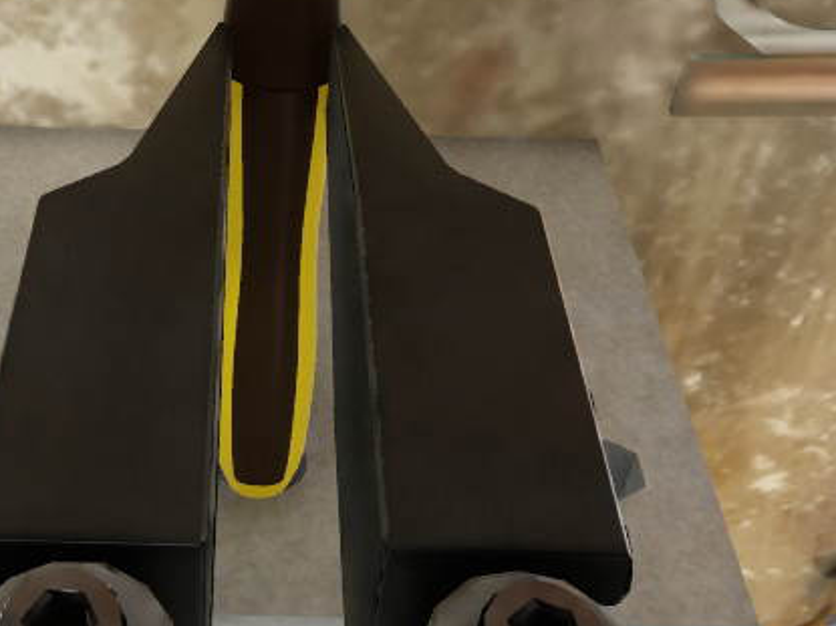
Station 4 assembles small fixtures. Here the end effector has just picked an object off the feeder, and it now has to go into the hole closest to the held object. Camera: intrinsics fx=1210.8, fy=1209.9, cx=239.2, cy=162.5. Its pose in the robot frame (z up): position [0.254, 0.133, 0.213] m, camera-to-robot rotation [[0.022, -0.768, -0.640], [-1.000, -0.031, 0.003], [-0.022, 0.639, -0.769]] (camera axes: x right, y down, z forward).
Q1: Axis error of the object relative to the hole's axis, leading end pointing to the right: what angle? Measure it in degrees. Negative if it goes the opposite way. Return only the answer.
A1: -1
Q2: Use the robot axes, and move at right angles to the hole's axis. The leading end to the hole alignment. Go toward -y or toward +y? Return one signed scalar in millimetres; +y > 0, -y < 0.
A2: 0
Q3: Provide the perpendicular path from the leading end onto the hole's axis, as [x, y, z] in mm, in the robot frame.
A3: [0.0, -0.3, -5.1]
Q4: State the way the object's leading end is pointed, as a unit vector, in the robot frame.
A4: [-1.00, 0.00, 0.02]
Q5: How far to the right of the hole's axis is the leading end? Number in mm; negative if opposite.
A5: 0
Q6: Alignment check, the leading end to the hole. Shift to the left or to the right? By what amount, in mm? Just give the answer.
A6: 0 mm
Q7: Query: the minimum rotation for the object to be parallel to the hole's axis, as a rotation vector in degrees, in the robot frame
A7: [0, -1, 1]
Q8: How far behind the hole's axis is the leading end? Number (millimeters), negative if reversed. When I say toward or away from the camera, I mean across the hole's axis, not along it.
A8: -5
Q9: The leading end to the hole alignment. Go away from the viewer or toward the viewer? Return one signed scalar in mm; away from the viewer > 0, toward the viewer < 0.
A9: +5
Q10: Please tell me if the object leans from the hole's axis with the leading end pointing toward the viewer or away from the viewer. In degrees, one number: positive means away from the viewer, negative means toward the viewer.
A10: -1
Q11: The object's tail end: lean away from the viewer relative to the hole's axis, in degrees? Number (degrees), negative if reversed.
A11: +1
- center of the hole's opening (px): x=260, y=460
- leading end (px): x=257, y=489
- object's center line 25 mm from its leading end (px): x=264, y=354
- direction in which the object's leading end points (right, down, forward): [-0.02, 0.78, 0.62]
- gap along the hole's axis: 1 mm
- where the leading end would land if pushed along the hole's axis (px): x=257, y=493
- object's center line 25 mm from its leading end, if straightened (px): x=262, y=357
